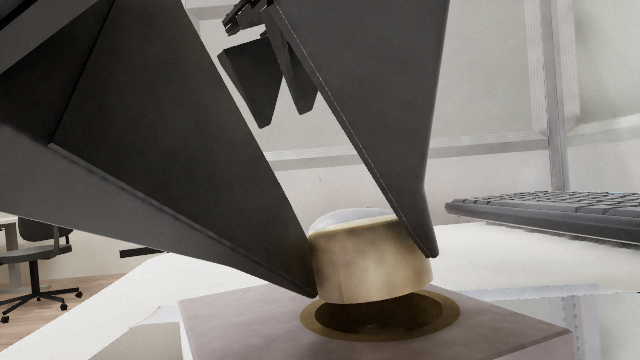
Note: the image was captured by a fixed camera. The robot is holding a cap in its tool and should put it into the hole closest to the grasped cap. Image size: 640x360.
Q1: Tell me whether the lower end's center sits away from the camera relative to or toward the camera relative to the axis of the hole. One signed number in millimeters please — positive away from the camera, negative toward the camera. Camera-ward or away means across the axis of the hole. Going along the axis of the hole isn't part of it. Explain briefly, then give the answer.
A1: Lower end at (375, 286), hole at (377, 309)
Gap along the axis ≈ 6.2 mm
Pushed straight in, it lands at (377, 310)
Its miss has a component of 0.8 px toward the camera
Scale that way ≈ 1.31 px/mm
Offset = 0.8 / 1.31 = 0.6 mm
Answer: -0.6

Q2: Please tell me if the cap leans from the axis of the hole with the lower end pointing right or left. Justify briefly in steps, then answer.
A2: Lower end at (375, 286)
10 mm back along its center line: (367, 248)
If it were straight, that would be at (371, 248)
The difference has a component of 4.1 px left
At about 3.87 px/mm, that's 4.1 / 3.87 = 1.1 mm
Its upper end leans asin(1.1 / 10) = 6° that way, so its lower end points right
Answer: right

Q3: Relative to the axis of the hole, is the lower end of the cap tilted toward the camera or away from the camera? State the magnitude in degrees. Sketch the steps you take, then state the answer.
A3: If it were straight, the cap would be seen about 74° from end-on
It's seen about 78° from end-on
Its upper end leans 78 - 74 = 4° away from the camera, so its lower end points toward the camera
Answer: 4° toward

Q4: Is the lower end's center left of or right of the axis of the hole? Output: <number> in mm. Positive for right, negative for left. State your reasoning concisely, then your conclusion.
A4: Lower end at (375, 286), hole at (377, 309)
Gap along the axis ≈ 6.2 mm
Pushed straight in, it lands at (377, 310)
Its miss has a component of 0.7 px left
Scale that way ≈ 3.87 px/mm
Offset = 0.7 / 3.87 = 0.2 mm
Answer: -0.2
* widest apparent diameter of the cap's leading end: 117 px
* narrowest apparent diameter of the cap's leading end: 26 px
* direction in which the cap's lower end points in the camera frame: [0.18, 0.98, -0.06]
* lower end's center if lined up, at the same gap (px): (375, 285)
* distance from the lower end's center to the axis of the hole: 0.6 mm
